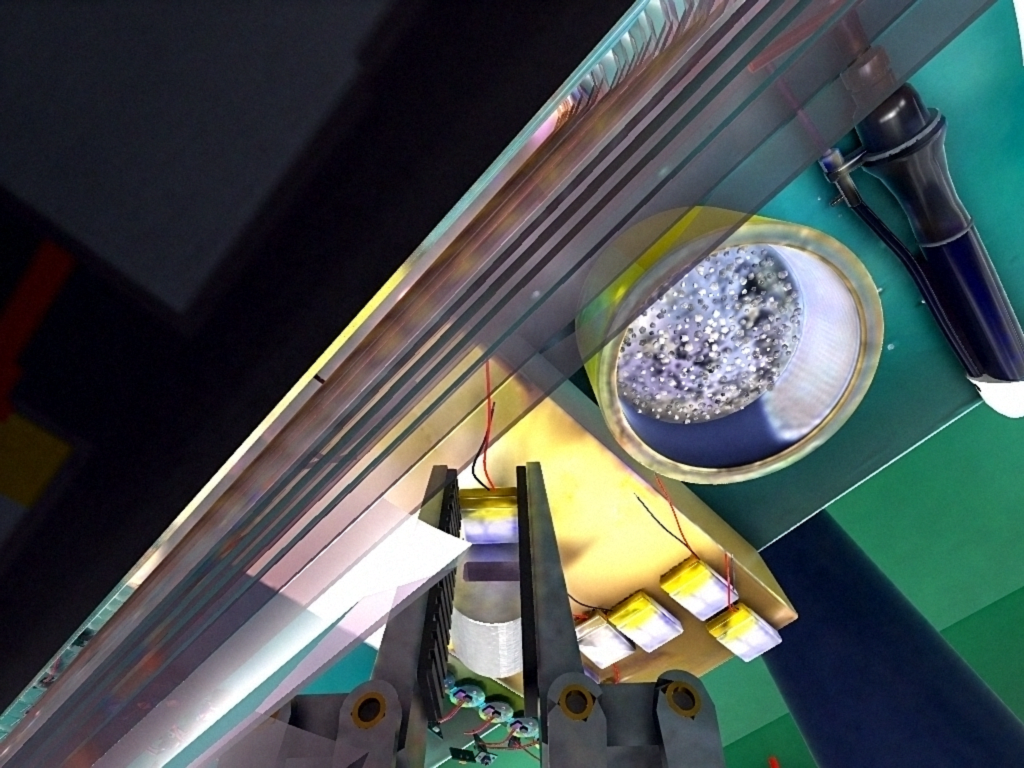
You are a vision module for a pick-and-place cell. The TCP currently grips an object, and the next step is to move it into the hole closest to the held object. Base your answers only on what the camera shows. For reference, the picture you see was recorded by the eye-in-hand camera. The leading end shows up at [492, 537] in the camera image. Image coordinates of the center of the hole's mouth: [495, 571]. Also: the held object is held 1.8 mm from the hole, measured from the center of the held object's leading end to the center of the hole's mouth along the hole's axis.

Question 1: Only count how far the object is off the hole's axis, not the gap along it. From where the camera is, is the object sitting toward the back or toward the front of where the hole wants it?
back
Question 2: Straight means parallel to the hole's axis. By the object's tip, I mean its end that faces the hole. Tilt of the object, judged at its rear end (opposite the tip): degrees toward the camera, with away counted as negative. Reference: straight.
7°
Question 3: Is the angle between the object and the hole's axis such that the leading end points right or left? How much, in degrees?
right, 1 degree
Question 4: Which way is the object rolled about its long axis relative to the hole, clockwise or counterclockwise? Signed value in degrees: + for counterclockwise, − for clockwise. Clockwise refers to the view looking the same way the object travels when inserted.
1
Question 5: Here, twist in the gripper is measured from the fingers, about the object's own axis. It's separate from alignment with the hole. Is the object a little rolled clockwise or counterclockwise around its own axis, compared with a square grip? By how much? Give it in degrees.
0 degrees
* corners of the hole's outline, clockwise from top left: [464, 561], [527, 561], [527, 580], [462, 581]
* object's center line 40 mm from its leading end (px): [485, 471]
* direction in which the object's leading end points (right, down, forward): [0.02, 0.72, 0.69]
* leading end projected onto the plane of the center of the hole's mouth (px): [492, 540]
